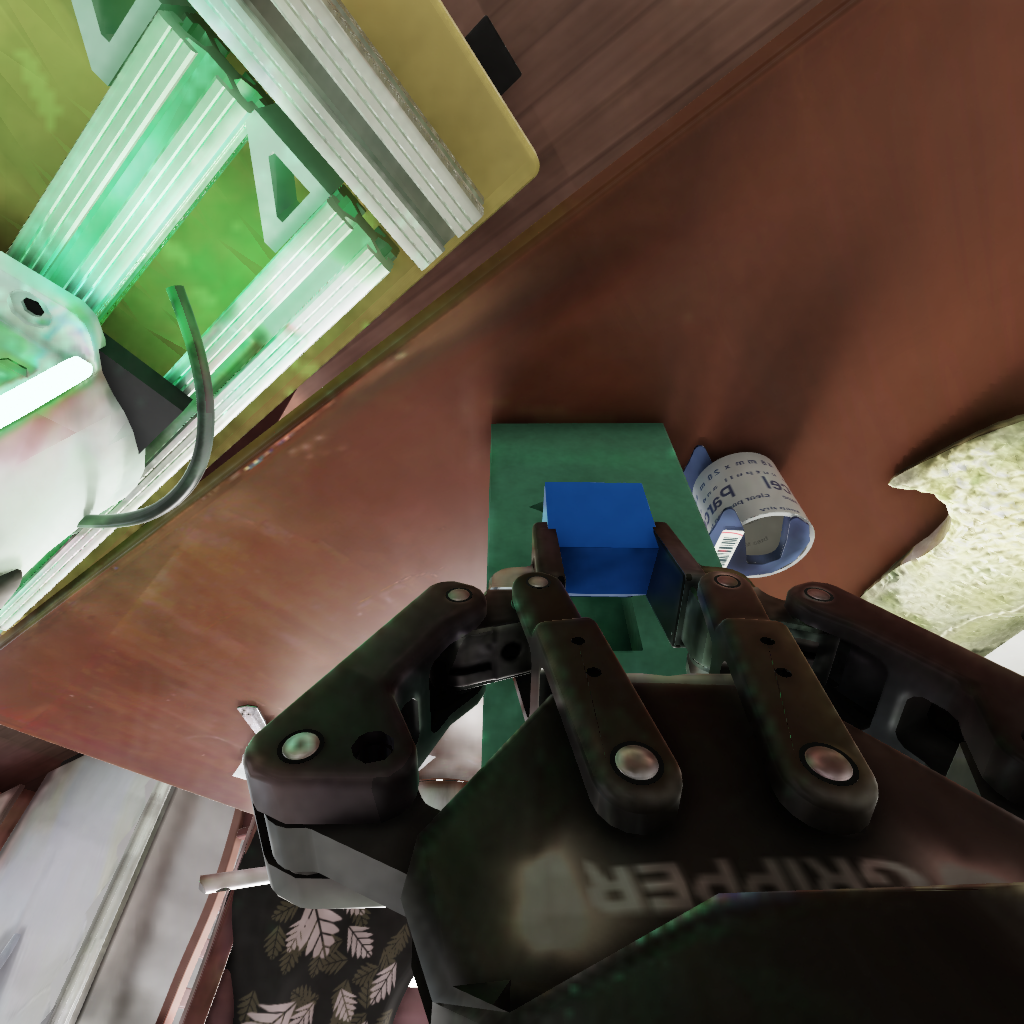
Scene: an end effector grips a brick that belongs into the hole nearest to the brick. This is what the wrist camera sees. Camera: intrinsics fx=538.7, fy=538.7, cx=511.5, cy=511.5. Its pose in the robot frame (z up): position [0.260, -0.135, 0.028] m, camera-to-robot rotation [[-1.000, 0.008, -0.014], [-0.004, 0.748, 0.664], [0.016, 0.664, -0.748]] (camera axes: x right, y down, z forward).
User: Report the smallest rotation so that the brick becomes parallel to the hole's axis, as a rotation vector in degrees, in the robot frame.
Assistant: [-3, 0, 1]

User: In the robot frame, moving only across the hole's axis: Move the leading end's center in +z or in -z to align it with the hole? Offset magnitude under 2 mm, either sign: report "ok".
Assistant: -z

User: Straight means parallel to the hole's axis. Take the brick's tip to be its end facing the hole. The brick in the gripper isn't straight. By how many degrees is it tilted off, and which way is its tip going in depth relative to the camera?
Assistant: 3°, tip toward the camera

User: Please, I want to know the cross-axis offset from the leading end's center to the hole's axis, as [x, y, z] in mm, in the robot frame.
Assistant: [-0.6, 0.0, -3.8]

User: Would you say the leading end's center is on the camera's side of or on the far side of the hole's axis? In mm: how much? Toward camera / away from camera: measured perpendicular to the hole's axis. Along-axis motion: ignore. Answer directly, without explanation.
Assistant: 4 mm to the camera's side

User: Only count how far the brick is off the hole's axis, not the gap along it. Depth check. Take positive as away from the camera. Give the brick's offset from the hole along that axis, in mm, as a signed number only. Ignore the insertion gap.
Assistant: -4

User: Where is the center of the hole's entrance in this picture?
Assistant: x=584, y=608

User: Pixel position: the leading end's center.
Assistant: x=591, y=568

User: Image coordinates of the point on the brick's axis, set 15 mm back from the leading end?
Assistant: x=596, y=534

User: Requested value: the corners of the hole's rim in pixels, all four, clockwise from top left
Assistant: x=532, y=571, x=625, y=571, x=643, y=650, x=536, y=651

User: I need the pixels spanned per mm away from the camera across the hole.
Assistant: 2.1

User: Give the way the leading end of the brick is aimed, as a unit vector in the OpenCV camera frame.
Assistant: [-0.01, 0.78, 0.62]

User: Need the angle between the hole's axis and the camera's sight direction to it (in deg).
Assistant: 39

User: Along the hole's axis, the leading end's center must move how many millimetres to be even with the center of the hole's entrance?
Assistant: 26 mm

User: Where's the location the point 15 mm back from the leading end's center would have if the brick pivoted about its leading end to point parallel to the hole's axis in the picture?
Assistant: x=595, y=535

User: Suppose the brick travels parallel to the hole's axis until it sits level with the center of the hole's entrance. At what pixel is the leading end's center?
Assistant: x=583, y=616

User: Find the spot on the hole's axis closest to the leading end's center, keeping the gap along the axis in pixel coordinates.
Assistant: x=591, y=559
